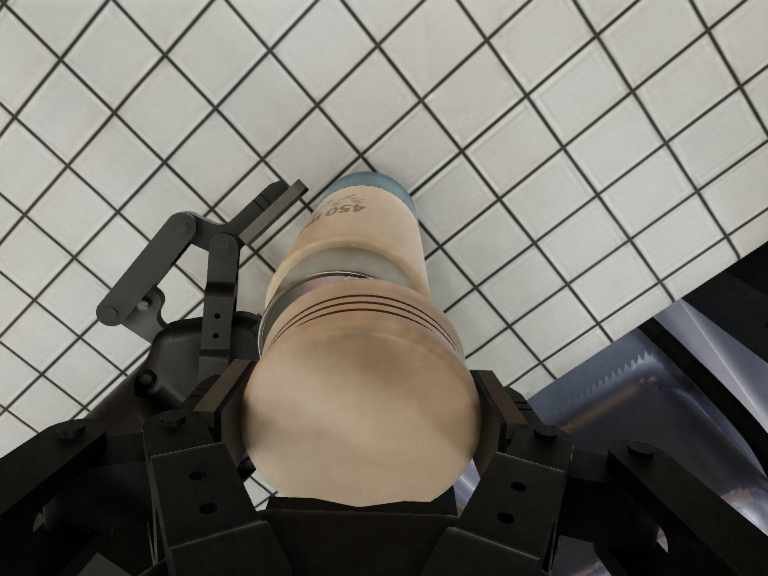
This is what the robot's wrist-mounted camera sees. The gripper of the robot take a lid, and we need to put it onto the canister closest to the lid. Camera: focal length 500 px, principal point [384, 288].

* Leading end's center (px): [363, 371]
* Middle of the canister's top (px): [341, 350]
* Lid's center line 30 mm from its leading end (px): [361, 432]
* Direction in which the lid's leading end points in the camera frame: [-0.02, -0.38, 0.92]

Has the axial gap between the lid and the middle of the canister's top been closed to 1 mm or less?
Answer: No
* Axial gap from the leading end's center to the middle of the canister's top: 8.3 mm
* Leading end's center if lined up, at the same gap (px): [339, 363]
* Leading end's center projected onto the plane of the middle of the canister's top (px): [365, 358]

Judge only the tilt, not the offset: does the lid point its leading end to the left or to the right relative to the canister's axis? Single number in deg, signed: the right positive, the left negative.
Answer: -2

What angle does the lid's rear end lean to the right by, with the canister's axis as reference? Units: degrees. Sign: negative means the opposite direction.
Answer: 2

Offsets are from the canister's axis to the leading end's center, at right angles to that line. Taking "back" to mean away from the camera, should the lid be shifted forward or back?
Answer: forward

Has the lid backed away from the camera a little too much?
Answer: Yes

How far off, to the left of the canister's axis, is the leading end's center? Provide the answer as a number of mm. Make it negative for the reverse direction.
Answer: -8.2

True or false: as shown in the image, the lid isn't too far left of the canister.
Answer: True
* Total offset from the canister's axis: 8.4 mm
